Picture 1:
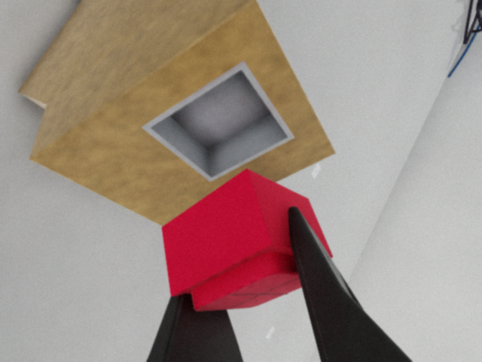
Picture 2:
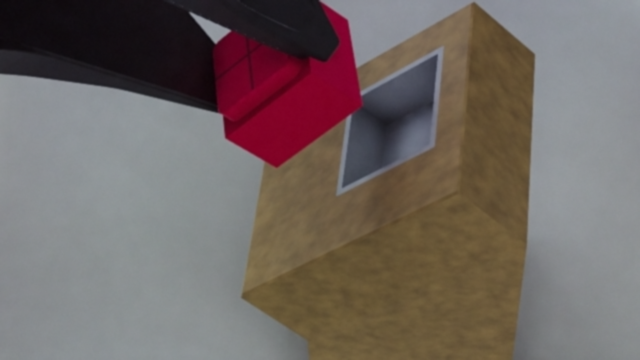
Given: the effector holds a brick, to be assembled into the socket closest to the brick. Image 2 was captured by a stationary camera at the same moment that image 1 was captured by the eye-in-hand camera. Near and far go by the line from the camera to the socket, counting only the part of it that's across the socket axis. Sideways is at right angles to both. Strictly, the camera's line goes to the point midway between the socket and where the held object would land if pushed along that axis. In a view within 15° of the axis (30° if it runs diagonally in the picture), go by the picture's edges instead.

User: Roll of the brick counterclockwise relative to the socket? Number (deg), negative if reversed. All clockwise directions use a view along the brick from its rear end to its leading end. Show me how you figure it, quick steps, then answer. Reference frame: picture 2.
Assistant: Across its leading end, its midline runs from [271, 124] to [355, 61]
Matched to the socket, that would run from [271, 116] to [356, 70]
So it's rolled about 10° counterclockwise
So: 10

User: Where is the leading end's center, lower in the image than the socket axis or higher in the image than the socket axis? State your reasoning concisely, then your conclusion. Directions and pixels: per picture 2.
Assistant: Leading end at [312, 93], socket at [389, 121]
Gap along the axis ≈ 26.2 mm
Pushed straight in, it lands at [378, 143]
Its miss has a component of 24.8 px toward the bottom of the picture
Scale that way ≈ 3.61 px/mm
Offset = 24.8 / 3.61 = 6.9 mm
So: Lower

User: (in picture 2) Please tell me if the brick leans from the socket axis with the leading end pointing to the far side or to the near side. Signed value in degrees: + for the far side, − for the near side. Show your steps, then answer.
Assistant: If it were straight, the brick would be seen about 61° from end-on
It's seen about 55° from end-on
Its rear end leans 61 - 55 = 6° to the near side, so its leading end points to the far side
So: 6

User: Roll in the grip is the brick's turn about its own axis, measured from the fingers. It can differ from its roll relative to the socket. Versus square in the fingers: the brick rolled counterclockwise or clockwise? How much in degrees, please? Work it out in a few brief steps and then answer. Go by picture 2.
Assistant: Across its leading end, its midline runs from [271, 124] to [355, 61]
Square in the fingers, that would run from [271, 116] to [356, 69]
So it's rolled about 10° counterclockwise
So: 10° counterclockwise

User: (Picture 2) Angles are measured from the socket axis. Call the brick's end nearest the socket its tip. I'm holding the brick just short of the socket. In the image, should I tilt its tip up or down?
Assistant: Down

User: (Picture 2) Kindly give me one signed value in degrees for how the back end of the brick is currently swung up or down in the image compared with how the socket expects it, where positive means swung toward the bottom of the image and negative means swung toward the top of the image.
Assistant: +4°
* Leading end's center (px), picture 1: [238, 211]
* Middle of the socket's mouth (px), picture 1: [223, 132]
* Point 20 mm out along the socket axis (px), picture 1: [233, 180]
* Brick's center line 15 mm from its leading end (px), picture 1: [252, 260]
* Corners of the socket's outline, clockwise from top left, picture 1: [150, 127], [241, 69], [288, 137], [211, 177]
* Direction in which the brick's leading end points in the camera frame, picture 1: [-0.25, -0.82, 0.51]
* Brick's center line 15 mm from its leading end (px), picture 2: [273, 69]
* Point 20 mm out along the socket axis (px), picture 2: [340, 82]
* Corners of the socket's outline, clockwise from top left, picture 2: [353, 100], [438, 53], [429, 143], [341, 188]
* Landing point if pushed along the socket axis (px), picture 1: [225, 148]

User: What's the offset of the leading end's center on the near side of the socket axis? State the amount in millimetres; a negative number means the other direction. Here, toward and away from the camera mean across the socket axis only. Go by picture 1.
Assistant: -7.3

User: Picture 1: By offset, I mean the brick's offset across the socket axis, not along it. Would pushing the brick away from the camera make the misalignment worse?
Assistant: Yes
